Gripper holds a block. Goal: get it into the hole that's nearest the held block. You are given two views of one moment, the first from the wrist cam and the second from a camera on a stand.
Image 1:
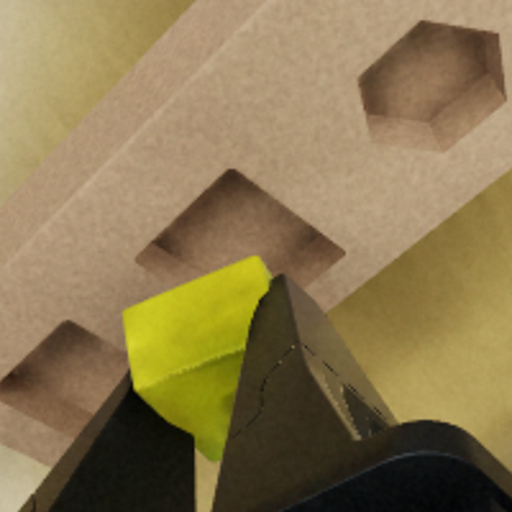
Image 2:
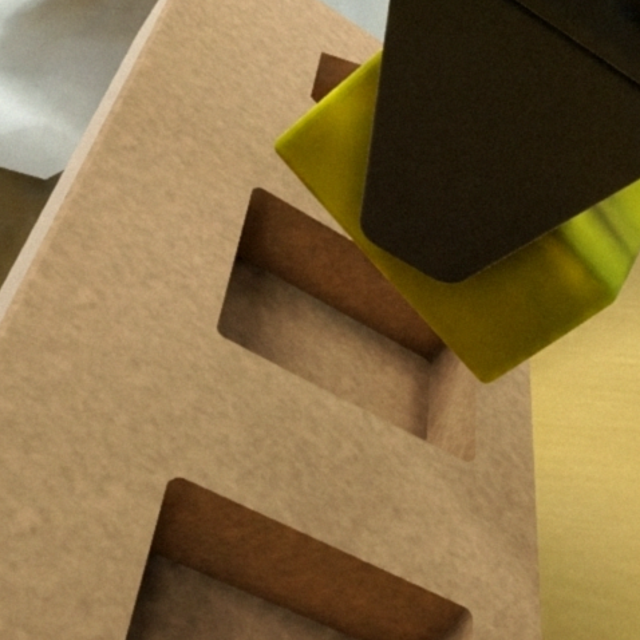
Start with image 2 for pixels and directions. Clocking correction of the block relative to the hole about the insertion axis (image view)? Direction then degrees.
CCW 20 deg
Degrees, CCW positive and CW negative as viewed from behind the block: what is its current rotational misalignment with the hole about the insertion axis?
-20°
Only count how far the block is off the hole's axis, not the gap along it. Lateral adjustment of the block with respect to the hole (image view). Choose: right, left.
Right
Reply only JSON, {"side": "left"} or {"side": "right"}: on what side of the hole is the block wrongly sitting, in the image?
{"side": "left"}
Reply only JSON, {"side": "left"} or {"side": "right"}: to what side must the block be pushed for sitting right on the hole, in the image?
{"side": "right"}
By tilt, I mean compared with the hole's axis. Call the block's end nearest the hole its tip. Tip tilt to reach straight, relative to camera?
3° toward the camera.
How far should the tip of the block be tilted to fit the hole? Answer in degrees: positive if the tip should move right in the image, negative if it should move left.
+9°
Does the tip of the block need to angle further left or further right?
Further right
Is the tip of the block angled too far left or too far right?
Too far left
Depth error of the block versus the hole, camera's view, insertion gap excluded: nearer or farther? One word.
nearer
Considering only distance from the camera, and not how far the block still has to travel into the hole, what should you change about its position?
Move it farther from the camera
